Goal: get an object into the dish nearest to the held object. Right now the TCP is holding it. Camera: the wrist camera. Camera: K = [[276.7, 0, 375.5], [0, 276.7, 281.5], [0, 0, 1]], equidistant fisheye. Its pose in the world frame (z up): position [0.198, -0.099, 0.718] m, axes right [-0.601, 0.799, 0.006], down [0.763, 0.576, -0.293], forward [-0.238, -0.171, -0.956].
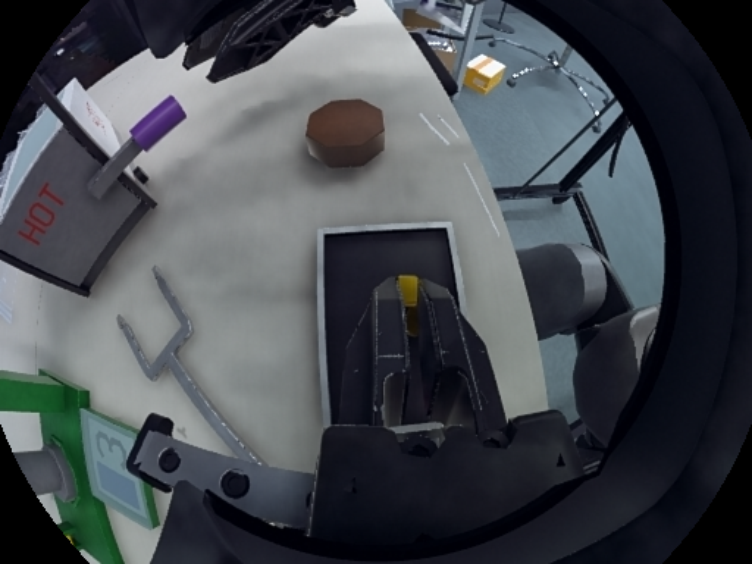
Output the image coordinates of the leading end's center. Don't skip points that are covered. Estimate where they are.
(406, 292)

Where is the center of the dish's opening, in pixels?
(394, 322)

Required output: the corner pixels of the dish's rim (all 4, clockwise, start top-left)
(322, 233), (447, 226), (471, 416), (330, 430)

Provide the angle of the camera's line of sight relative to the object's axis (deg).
10 deg

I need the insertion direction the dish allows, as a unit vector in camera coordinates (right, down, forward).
[-0.01, 0.29, 0.96]

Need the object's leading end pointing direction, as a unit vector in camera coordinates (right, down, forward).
[0.04, 0.20, 0.98]

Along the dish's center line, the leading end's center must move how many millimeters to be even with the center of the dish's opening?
Unclear when looking along the axis: probably 0 to 7 mm. A look from the side would help.

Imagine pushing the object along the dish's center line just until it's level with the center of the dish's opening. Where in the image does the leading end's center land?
(405, 296)

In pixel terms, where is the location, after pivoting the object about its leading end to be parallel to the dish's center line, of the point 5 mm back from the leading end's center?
(408, 289)

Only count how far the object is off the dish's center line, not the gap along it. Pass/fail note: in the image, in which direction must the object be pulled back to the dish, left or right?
Left

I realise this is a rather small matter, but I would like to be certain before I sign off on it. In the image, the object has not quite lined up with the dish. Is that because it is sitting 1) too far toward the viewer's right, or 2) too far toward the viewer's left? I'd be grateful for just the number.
1

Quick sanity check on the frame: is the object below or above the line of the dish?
Above

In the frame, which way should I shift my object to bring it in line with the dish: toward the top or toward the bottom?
bottom

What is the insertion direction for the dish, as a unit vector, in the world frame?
[0.00, 0.00, -1.00]

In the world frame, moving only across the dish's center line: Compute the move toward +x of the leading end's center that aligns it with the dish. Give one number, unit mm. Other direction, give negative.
11.9

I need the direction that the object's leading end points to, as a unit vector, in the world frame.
[-0.11, -0.02, -0.99]

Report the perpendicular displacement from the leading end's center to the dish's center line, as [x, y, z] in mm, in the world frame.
[11.9, 3.1, 0.0]

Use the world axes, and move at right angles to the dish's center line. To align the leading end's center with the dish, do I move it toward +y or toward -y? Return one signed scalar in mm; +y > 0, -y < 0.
3.1
